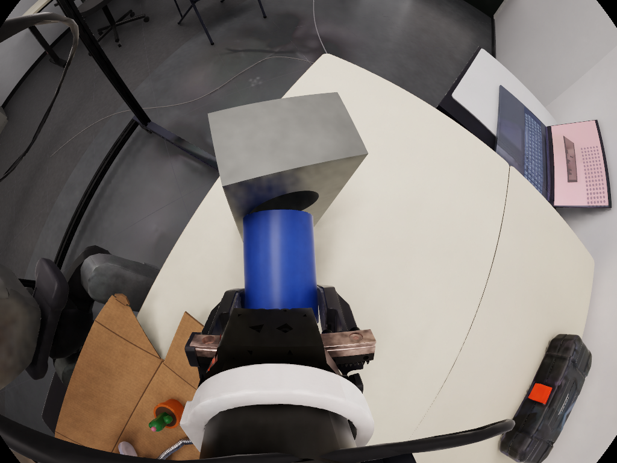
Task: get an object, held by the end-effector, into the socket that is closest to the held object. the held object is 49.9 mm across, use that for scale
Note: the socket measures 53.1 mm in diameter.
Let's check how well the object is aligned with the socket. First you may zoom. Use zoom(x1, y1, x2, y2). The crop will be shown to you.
zoom(210, 190, 370, 350)
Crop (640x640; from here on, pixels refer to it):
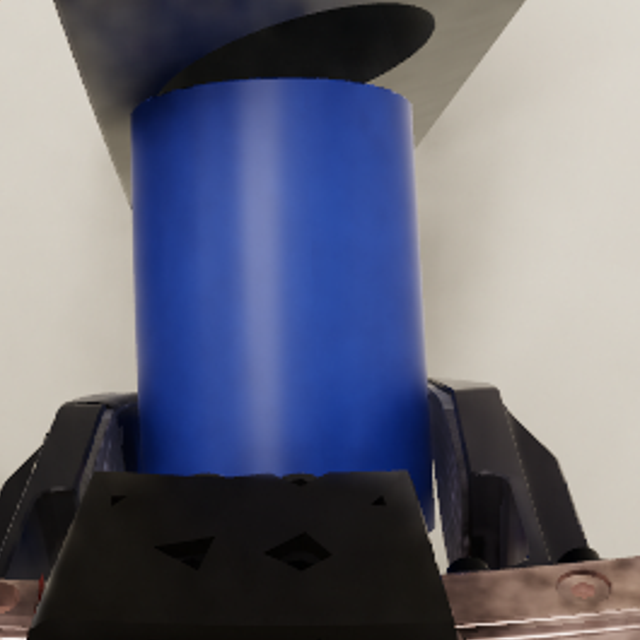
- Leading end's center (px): (271, 114)
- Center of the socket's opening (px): (296, 69)
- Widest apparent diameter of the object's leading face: 280 px
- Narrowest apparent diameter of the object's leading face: 64 px
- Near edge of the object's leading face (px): (255, 78)
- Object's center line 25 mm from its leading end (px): (276, 253)
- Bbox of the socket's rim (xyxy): [155, 3, 434, 126]
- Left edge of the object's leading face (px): (134, 121)
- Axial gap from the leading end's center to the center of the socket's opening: 6.8 mm
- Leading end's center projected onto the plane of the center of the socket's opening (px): (260, 79)
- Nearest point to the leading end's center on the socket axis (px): (307, 104)

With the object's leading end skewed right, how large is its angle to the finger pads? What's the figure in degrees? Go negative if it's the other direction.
0

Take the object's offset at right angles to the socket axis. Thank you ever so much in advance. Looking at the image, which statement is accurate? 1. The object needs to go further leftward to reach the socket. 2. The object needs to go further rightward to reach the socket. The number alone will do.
2

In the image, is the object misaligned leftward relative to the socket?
Yes

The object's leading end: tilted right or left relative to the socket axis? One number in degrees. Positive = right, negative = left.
15
